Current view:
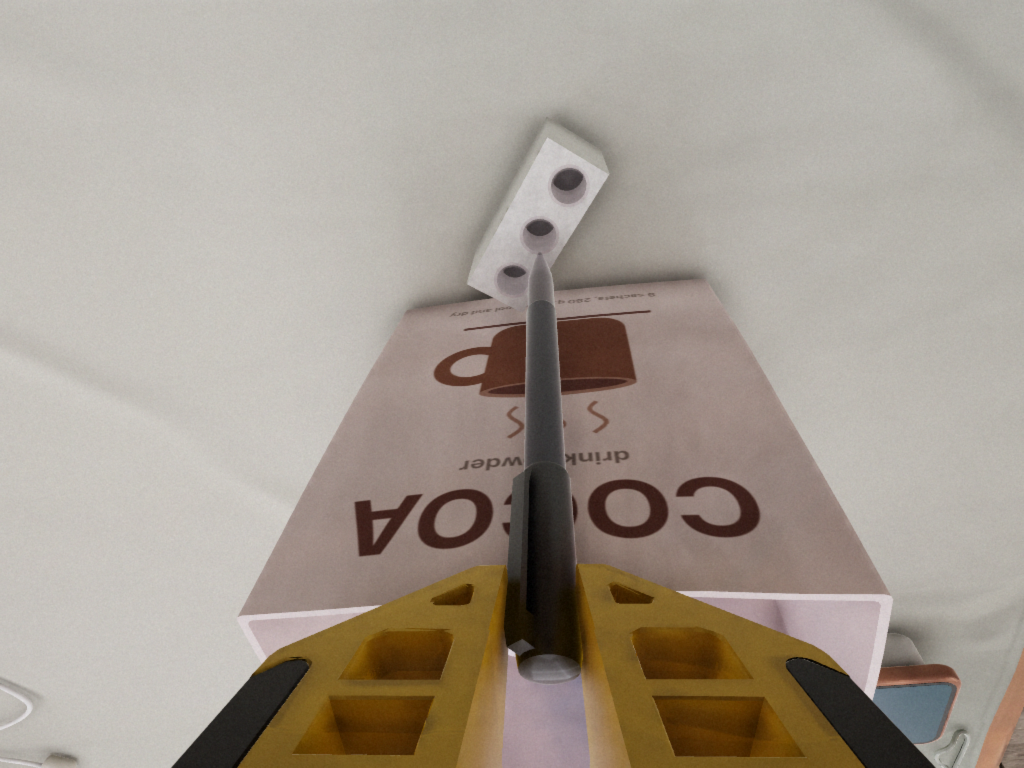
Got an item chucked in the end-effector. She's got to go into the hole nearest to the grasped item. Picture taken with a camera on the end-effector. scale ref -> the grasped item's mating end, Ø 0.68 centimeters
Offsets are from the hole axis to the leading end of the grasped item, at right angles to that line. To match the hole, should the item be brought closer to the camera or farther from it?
Closer

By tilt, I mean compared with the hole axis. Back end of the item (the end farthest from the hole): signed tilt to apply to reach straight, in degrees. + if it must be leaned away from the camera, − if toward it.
-4°

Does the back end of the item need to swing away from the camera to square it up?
No
